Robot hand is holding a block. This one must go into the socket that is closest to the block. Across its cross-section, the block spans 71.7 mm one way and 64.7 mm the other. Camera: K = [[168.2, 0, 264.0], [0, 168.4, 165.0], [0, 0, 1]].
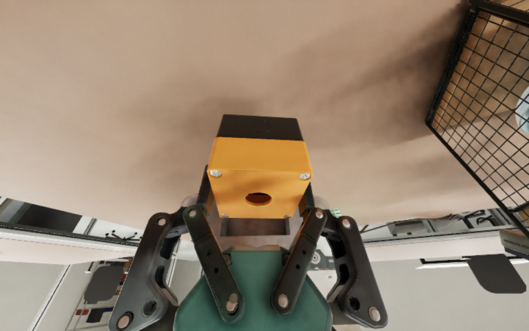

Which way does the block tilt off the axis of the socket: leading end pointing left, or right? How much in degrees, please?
5° left

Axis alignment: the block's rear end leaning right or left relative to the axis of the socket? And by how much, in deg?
5° right

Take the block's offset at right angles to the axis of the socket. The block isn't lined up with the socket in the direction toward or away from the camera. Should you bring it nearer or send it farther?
Nearer

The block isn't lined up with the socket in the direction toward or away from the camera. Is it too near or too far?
Too far

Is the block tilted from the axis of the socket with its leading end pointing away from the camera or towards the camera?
Towards

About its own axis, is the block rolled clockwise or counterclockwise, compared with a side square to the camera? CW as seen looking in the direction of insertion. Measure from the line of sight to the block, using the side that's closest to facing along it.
Counterclockwise

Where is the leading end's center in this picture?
[256, 191]

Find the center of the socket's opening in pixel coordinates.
[255, 205]

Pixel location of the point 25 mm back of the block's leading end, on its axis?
[257, 177]

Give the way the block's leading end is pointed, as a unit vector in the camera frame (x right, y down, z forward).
[-0.08, 0.65, 0.76]

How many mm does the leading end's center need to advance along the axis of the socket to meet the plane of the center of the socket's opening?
Can't tell exactly at this size: about 10 to 32 mm. A closer look would settle it.

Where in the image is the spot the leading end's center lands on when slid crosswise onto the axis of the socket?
[254, 196]

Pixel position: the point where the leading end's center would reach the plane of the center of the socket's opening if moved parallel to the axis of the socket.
[257, 199]
